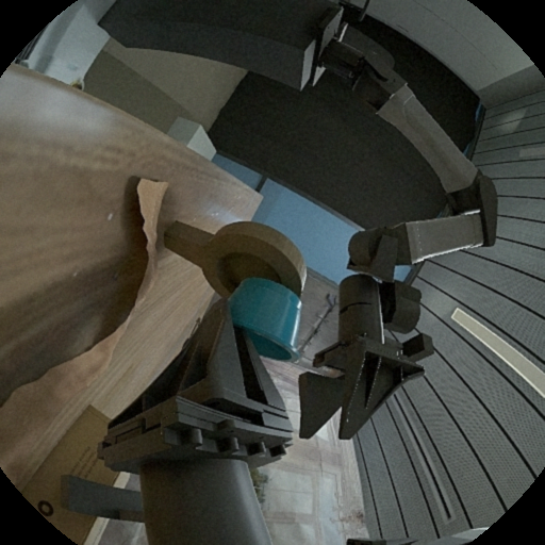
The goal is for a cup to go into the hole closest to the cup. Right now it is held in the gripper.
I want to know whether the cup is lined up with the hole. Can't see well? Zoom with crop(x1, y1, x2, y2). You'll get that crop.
crop(140, 190, 360, 410)
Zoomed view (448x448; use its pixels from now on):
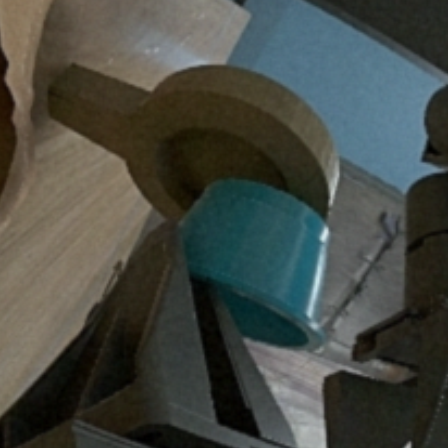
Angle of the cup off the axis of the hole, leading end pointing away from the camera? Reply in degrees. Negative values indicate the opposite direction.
-13.1
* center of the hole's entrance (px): x=219, y=184
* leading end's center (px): x=265, y=218
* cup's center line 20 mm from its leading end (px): x=247, y=261
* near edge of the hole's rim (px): x=238, y=136
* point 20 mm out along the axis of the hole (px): x=201, y=219
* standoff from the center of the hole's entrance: 8.2 mm
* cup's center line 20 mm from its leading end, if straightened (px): x=250, y=257
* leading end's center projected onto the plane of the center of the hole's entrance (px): x=271, y=204
